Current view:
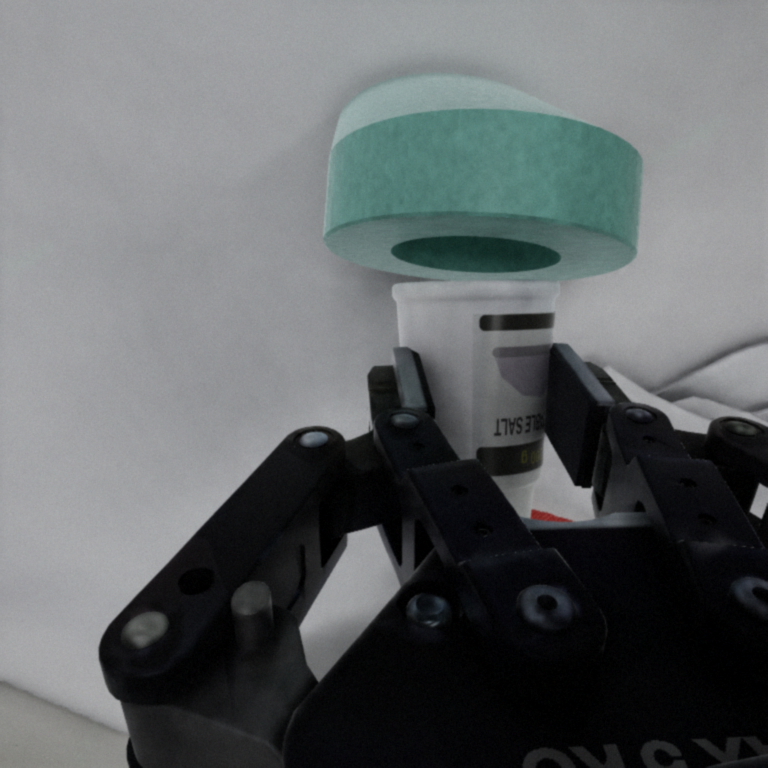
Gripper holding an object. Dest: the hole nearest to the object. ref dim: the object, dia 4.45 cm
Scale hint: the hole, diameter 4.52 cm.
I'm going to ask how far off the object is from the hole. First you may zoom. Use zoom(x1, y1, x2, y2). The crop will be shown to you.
zoom(250, 140, 650, 540)
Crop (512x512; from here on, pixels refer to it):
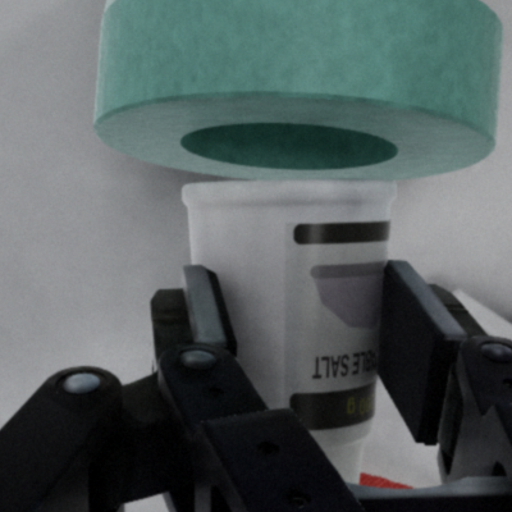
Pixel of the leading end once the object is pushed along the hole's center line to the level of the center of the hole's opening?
(289, 149)
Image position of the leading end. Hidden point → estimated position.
(287, 180)
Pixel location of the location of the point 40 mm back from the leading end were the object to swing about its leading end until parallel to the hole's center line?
(273, 370)
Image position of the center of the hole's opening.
(286, 149)
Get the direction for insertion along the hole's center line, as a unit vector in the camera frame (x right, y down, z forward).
[0.07, -1.00, 0.00]
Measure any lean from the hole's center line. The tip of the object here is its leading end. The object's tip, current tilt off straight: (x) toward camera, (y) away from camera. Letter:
x
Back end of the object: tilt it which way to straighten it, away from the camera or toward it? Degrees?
Toward the camera, 9°
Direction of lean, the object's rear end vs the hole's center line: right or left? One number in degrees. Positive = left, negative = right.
-3
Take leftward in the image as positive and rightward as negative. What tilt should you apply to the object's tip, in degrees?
-3°
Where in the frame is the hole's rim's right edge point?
(397, 154)
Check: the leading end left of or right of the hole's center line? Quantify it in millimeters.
right, 0.6 mm
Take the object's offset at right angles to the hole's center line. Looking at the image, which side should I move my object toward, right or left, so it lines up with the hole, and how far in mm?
Left, 0.6 mm
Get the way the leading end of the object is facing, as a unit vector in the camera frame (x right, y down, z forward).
[-0.01, -0.99, -0.15]
